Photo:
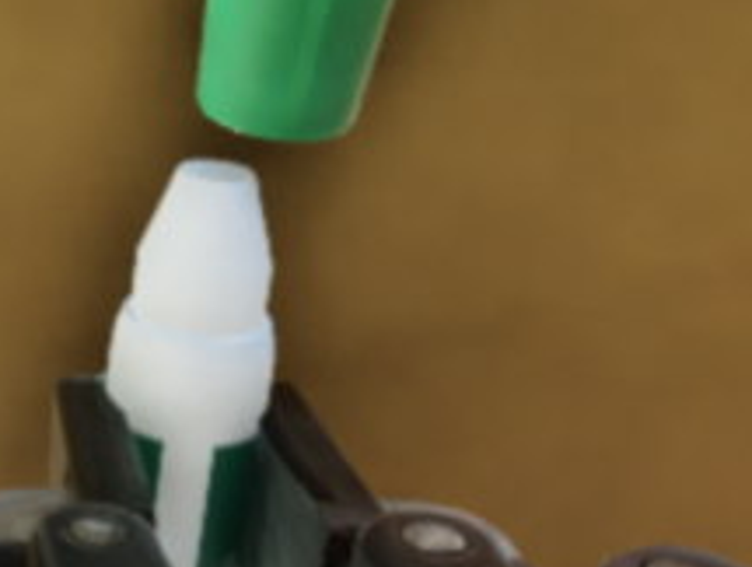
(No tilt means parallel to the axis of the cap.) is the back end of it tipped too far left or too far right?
right

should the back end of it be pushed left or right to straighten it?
left

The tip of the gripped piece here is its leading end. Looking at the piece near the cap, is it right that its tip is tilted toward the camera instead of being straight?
No

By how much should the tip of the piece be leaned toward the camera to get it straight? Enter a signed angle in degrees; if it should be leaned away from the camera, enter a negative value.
9°

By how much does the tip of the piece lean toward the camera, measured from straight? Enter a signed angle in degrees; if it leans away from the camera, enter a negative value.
-9°

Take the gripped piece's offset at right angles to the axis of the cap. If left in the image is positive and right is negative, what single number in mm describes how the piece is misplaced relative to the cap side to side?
+4.6 mm

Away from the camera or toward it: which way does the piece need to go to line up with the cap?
away
